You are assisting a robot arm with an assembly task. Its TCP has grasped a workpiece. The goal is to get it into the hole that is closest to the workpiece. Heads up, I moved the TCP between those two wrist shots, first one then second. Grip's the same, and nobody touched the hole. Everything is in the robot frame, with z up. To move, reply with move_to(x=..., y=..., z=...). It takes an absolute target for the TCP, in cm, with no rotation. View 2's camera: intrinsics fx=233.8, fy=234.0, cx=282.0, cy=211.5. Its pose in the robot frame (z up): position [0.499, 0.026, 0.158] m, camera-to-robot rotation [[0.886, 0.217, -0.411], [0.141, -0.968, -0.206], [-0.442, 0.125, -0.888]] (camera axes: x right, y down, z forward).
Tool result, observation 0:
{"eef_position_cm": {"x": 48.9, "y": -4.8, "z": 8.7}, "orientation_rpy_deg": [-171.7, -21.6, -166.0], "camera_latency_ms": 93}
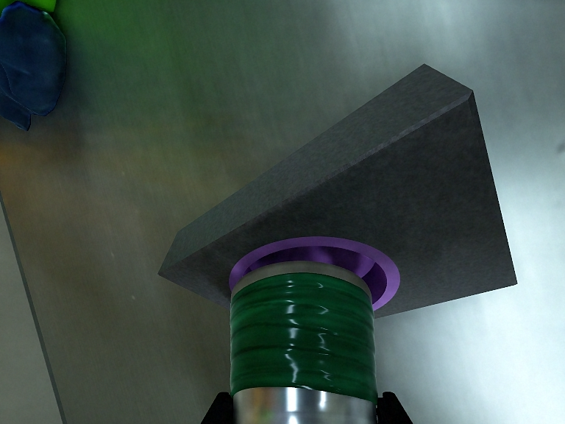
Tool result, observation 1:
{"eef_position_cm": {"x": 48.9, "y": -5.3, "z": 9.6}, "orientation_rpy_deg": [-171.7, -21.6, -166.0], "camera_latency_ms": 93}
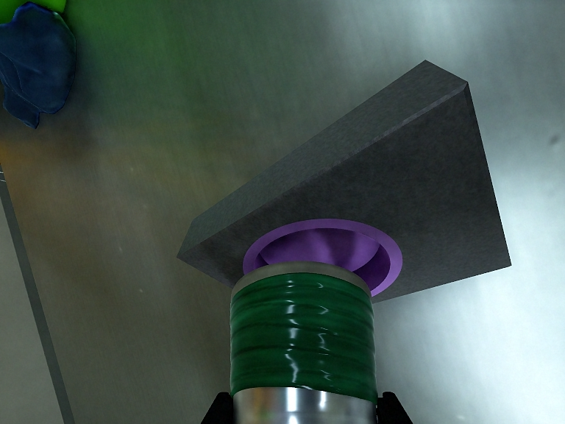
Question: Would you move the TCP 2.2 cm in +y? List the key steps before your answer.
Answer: Now at {"x": 48.9, "y": -5.3, "z": 9.6}
Move by {"x": 0.0, "y": 2.2, "z": 0.0}
x: 48.9 + 0.0 = 48.9
y: -5.3 + 2.2 = -3.1
z: 9.6 + 0.0 = 9.6
Answer: move_to(x=48.9, y=-3.1, z=9.6)
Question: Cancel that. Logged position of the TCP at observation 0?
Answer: {"x": 48.9, "y": -4.8, "z": 8.7}
